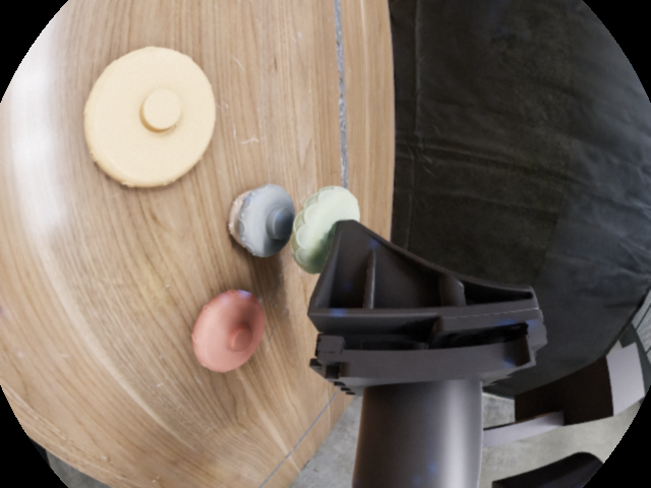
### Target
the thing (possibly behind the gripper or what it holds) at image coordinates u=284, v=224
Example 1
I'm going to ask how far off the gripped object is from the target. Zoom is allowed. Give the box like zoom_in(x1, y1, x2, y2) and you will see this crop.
zoom_in(240, 150, 370, 280)
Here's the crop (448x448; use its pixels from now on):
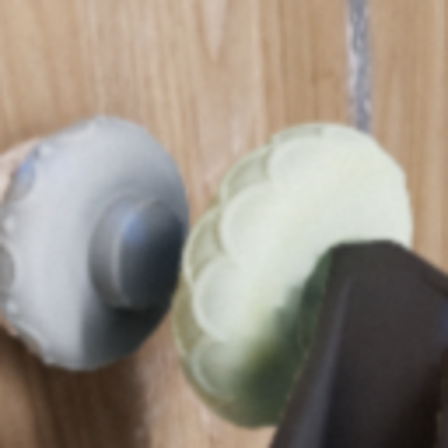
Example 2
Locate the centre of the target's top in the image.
(153, 256)
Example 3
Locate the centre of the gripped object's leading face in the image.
(273, 267)
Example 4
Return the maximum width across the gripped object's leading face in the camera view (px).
284
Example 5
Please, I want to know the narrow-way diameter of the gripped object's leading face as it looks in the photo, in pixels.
169
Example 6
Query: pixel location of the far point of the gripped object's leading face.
(345, 285)
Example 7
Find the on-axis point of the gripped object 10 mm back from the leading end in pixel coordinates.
(308, 283)
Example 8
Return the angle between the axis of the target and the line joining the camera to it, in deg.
50
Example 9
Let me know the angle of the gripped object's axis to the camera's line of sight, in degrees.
54
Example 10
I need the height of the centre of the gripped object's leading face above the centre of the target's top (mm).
29.6
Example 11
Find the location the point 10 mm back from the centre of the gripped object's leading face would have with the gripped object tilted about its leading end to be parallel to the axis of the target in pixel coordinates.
(313, 275)
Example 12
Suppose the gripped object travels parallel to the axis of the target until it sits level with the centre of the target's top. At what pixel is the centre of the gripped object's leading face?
(169, 246)
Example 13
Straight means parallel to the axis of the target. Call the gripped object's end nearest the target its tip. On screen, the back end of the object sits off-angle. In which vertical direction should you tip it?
Up
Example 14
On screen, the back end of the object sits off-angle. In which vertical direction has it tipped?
Down
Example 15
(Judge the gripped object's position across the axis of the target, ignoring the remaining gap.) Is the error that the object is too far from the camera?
Yes
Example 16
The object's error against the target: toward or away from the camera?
Away
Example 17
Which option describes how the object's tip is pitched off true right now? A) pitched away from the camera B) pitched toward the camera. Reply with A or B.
A
